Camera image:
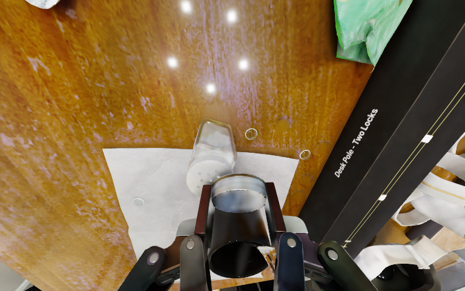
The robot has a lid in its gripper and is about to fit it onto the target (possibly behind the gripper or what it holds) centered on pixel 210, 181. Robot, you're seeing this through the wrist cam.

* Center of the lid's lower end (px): (238, 187)
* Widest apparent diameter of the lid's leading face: 55 px
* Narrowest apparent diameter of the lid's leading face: 27 px
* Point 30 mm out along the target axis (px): (208, 209)
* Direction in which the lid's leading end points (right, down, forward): [-0.01, -0.74, 0.68]
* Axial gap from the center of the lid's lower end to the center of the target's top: 8.8 mm
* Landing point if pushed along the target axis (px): (237, 180)
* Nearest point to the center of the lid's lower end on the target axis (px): (209, 188)
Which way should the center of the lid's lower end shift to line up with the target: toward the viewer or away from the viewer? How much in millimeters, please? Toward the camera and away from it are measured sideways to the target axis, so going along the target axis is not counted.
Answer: 1.0 mm toward
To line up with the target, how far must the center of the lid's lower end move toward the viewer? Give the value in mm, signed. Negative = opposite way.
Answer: 1.0
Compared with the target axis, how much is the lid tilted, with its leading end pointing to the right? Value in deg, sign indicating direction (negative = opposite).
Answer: 4
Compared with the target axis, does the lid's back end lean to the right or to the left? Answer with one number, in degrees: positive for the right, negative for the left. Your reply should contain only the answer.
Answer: -4
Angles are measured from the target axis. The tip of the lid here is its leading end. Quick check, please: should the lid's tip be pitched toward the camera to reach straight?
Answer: No
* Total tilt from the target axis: 22 degrees
